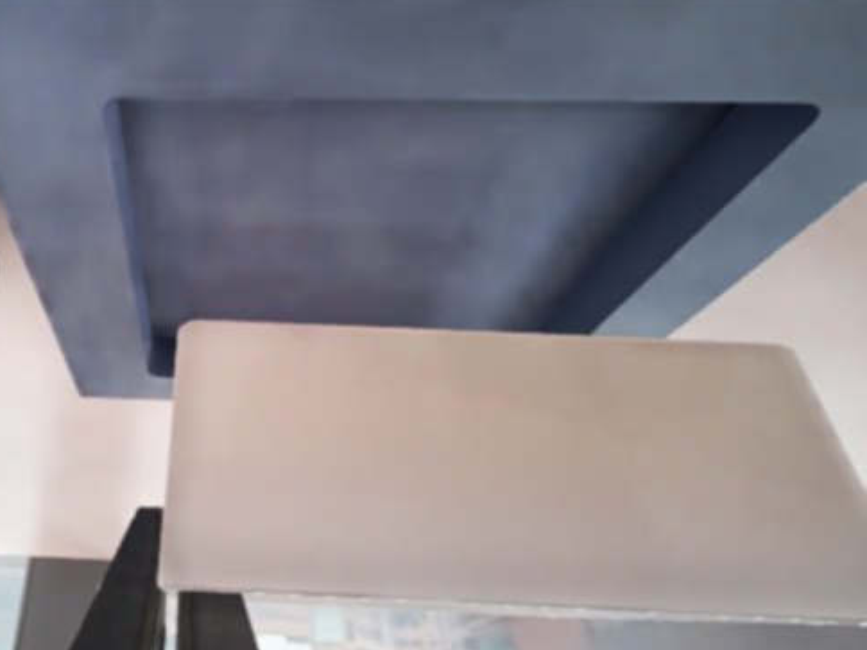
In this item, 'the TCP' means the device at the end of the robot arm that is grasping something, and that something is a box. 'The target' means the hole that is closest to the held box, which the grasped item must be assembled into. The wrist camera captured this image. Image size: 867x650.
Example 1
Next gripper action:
Tilt the box's rear end 6 degrees closer to the camera, pivoting on its leading end. Roll it 2 degrees counterclockwise, as seen from its rear end. Shift the box 24 mm closer to the camera. Then slide it straight in.
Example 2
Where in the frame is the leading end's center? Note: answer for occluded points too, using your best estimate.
(398, 410)
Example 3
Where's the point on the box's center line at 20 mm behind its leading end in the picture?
(412, 523)
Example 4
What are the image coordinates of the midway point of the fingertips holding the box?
(174, 529)
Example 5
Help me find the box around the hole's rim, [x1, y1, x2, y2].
[99, 95, 834, 390]
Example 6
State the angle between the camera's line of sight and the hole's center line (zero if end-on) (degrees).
60
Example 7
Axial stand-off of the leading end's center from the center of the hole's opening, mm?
14 mm
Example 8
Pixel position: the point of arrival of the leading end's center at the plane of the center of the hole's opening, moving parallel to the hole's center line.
(388, 343)
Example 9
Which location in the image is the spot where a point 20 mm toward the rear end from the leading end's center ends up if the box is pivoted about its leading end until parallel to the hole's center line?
(414, 521)
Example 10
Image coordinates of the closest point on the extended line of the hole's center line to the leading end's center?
(388, 358)
